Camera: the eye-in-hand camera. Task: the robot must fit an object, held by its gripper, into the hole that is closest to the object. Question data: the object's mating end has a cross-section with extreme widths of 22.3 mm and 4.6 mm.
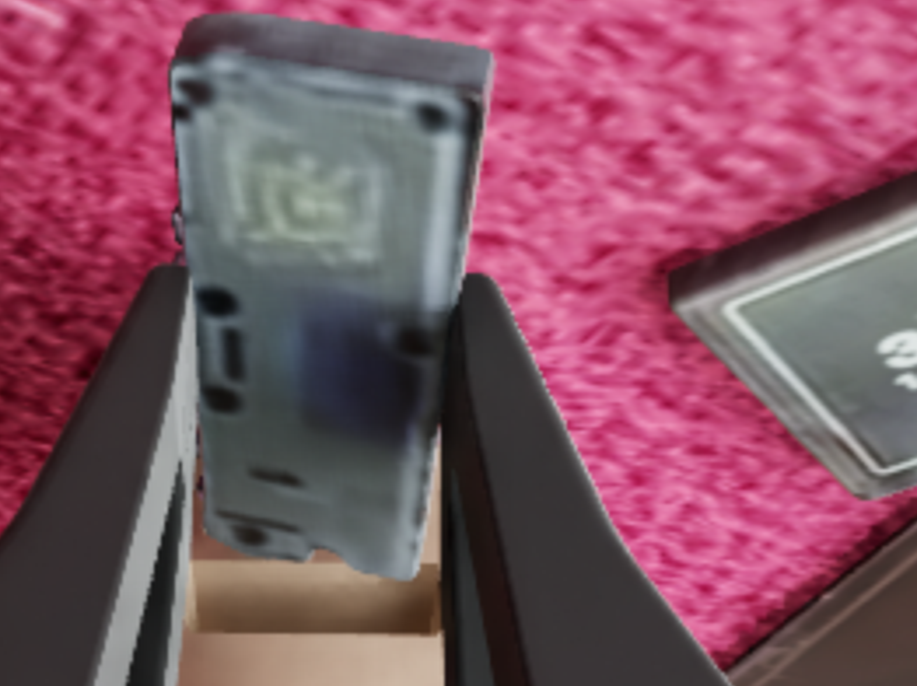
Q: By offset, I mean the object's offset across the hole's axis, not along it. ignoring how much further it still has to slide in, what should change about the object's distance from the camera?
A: make it closer
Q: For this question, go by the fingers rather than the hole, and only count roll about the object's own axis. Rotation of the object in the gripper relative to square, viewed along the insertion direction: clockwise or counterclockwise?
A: Clockwise
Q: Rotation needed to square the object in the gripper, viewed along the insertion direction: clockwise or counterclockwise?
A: Counterclockwise
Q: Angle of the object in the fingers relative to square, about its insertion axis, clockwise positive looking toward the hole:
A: +11°
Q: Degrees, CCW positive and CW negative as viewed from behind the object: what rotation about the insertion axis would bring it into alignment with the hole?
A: 13°
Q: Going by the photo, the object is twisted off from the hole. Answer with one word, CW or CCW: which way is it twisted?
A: CW
